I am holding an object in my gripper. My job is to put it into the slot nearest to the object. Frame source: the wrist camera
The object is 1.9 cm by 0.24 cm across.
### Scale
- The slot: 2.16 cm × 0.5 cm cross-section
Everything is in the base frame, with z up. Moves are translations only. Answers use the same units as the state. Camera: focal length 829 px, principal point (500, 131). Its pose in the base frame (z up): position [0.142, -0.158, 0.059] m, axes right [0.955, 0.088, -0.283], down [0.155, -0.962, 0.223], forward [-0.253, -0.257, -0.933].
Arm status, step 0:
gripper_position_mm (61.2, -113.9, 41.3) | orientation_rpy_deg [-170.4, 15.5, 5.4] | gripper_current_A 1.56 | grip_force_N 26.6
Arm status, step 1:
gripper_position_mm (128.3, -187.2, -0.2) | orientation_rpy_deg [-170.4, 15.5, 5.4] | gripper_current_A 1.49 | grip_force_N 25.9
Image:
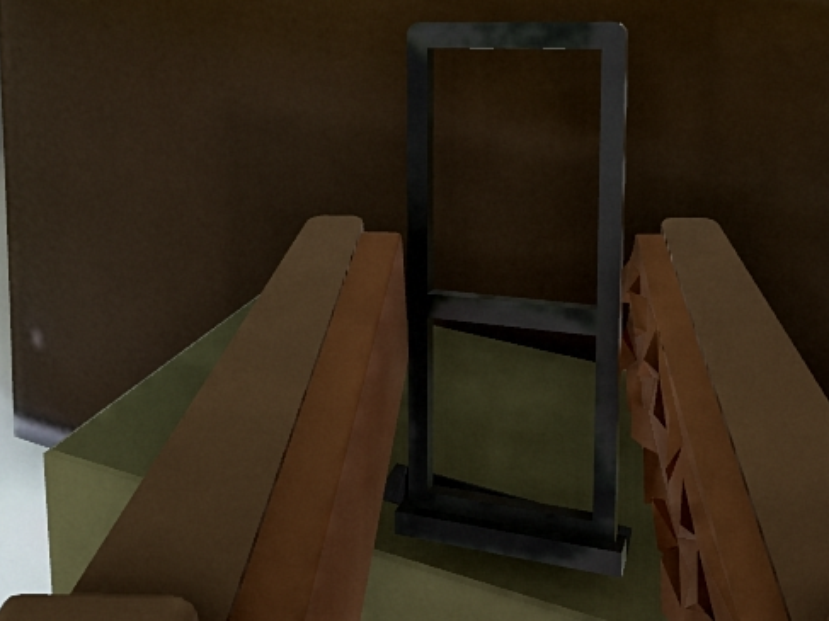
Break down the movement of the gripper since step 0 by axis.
(67.1, -73.3, -41.5)
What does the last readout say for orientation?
[-170.4, 15.5, 5.4]
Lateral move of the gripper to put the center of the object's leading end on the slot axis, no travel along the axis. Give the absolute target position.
(125.6, -187.2, -9.3)
